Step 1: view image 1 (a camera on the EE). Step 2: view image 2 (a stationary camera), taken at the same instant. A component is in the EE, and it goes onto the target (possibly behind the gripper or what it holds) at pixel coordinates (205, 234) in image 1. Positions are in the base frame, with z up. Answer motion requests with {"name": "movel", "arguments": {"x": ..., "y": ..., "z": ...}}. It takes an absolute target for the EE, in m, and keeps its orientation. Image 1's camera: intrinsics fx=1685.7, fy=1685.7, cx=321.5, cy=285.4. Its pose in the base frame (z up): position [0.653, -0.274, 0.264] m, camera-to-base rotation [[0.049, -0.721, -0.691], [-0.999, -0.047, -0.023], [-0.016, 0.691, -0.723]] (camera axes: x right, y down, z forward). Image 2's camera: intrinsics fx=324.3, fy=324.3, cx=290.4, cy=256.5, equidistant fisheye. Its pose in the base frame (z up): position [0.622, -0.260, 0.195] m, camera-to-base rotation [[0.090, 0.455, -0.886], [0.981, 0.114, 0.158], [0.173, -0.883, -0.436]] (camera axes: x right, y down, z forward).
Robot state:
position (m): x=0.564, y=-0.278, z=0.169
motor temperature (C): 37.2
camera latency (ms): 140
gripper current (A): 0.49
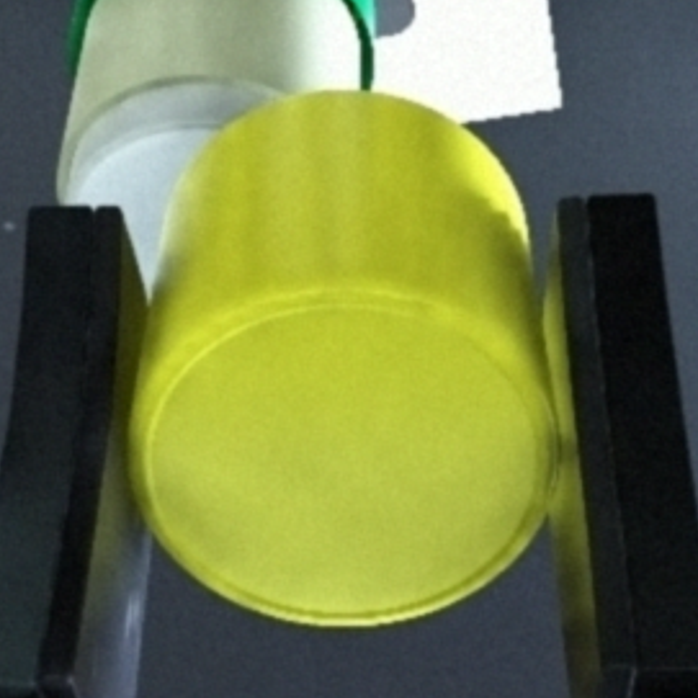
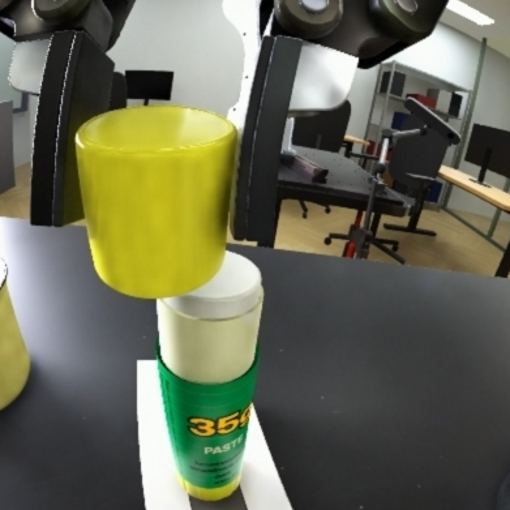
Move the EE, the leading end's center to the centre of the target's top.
{"name": "movel", "arguments": {"x": 0.560, "y": -0.266, "z": 0.163}}
